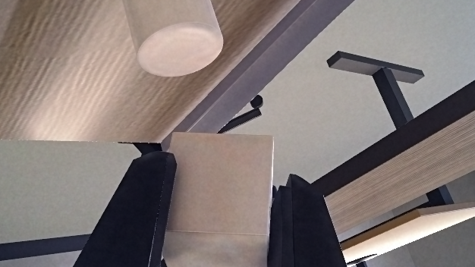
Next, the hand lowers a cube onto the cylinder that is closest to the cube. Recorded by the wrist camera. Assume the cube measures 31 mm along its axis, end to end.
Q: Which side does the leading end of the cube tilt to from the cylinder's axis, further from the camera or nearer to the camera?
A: further

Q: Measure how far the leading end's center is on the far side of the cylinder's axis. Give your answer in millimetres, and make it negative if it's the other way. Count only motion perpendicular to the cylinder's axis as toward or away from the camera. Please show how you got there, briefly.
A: Leading end at [226, 162], cylinder at [181, 52]
Gap along the axis ≈ 42.6 mm
Pushed straight on, it lands at [191, 49]
Its miss has a component of 0.8 px nearer to the camera
Scale that way ≈ 1.71 px/mm
Offset = 0.8 / 1.71 = 0.5 mm
Answer: -0.5

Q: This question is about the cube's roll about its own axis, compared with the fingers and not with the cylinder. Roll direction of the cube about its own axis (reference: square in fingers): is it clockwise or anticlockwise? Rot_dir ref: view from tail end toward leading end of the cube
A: anticlockwise

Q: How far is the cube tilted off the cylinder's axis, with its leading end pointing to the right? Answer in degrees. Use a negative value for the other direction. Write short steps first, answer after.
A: Leading end at [226, 162]
30 mm back along its center line: [214, 253]
If it were straight, that would be at [255, 257]
The difference has a component of 37.0 px to the left
At about 3.62 px/mm, that's 37.0 / 3.62 = 10.2 mm
Its tail end leans asin(10.2 / 30) = 20° that way, so its leading end points to the right
Answer: 20

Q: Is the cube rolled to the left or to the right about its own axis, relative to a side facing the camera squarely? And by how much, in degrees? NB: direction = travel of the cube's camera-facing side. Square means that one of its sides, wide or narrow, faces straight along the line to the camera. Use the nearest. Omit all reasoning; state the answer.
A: left, 8 degrees
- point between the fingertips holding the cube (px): [224, 190]
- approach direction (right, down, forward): [-0.30, -0.89, 0.34]
